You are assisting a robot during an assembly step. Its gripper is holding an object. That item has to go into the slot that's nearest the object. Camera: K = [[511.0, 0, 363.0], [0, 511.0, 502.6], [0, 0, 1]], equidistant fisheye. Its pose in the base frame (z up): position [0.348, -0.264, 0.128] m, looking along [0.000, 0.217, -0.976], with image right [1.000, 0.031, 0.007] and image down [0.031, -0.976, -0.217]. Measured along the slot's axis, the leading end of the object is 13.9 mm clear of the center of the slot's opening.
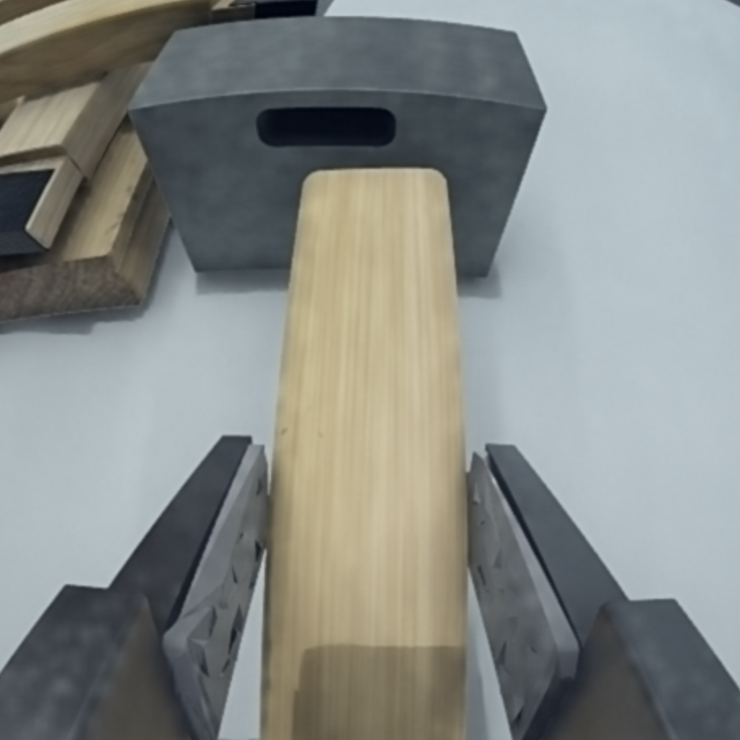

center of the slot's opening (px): (325, 126)
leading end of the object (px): (374, 183)
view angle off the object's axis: 41°
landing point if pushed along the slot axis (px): (376, 144)
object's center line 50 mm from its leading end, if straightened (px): (368, 402)
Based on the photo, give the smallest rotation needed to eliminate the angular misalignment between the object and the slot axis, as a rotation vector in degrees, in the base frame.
[1, 0, 0]
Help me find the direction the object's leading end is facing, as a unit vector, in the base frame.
[-0.01, 1.00, -0.01]
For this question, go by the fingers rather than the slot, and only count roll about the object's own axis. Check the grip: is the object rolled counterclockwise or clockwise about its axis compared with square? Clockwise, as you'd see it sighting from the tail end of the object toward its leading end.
counterclockwise
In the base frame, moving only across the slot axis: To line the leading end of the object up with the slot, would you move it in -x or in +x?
-x
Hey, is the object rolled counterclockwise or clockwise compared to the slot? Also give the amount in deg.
counterclockwise, 4°
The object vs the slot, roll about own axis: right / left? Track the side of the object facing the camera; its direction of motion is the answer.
left
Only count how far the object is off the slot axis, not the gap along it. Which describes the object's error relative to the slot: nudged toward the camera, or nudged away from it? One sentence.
It's nudged away from the camera.
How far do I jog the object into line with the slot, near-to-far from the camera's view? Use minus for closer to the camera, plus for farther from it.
-4.1 mm
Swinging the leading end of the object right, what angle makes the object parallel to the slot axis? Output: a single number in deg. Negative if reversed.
0
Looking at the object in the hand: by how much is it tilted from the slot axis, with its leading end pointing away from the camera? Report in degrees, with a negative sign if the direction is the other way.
1
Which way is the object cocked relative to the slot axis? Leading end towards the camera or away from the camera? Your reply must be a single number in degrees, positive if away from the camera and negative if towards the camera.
1
